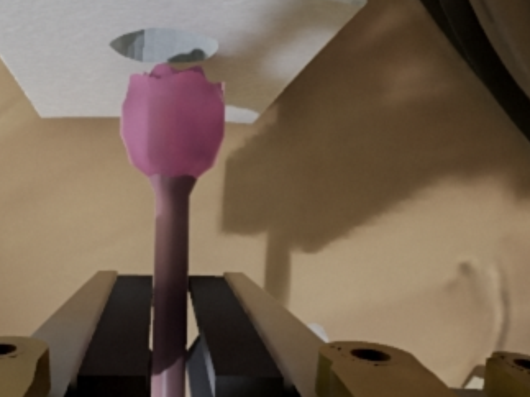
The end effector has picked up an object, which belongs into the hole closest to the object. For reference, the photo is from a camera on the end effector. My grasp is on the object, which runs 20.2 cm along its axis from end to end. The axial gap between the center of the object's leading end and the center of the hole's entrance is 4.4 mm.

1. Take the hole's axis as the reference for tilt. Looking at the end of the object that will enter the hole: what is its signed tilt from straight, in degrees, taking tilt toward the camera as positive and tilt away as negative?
5°
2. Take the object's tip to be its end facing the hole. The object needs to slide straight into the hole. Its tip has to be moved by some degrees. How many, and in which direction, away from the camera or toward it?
5 degrees, away from the camera.
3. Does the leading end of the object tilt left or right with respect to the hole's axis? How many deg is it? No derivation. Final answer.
1° left
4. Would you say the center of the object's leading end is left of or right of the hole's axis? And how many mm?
2.1 mm right
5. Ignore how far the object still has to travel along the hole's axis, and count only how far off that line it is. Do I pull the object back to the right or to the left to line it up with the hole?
left
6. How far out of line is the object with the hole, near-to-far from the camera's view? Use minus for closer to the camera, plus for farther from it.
+1.6 mm
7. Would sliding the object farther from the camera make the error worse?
Yes
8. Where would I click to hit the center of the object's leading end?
[175, 70]
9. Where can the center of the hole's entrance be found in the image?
[164, 47]
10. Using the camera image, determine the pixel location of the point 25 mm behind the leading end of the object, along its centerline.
[172, 190]
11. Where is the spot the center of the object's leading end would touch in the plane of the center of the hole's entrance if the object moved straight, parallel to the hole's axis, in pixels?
[175, 50]
